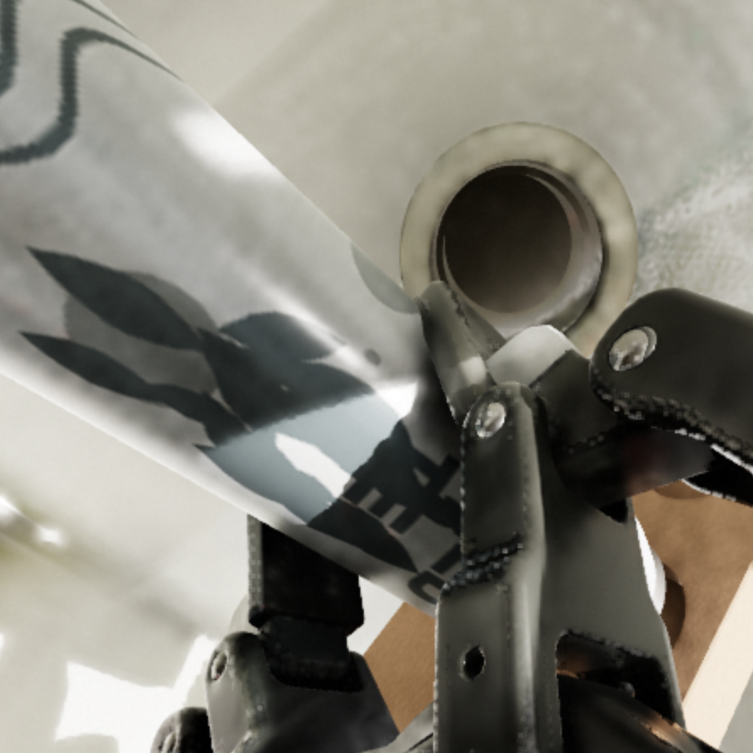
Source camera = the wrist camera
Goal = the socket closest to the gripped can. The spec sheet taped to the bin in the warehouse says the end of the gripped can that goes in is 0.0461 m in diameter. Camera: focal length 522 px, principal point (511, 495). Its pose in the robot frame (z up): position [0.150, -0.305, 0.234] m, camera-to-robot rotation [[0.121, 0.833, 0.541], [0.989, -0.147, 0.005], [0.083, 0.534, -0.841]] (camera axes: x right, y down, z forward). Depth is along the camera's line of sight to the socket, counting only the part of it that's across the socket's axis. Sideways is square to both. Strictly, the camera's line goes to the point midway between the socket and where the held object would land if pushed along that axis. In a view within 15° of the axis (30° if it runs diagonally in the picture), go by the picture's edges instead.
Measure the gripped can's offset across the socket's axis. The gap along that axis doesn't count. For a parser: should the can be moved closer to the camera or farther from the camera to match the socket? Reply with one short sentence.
It should be moved farther from the camera.
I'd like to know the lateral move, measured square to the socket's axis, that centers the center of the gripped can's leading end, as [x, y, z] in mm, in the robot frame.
[1.1, -2.1, -3.7]
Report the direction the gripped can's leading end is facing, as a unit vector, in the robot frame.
[0.80, 0.59, -0.07]
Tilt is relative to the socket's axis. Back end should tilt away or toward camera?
away
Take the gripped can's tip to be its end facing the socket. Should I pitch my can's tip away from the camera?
No.
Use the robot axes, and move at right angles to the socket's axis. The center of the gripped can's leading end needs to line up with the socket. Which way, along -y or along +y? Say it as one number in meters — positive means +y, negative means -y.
-0.0021
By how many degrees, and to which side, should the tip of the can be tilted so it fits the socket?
9° to the left
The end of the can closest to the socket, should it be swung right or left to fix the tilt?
It should be swung left.
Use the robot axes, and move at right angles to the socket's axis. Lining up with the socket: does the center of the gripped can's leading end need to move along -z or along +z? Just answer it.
-z
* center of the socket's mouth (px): (607, 619)
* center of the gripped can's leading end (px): (597, 601)
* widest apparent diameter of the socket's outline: 163 px
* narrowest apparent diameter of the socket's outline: 121 px
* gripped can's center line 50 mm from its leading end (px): (468, 505)
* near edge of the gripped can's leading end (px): (639, 648)
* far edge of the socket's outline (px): (573, 579)
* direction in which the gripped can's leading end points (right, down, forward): [0.68, 0.54, 0.50]
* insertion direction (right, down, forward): [0.58, 0.66, 0.48]
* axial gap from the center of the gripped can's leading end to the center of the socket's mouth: 0.0121 m
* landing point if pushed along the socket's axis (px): (618, 625)
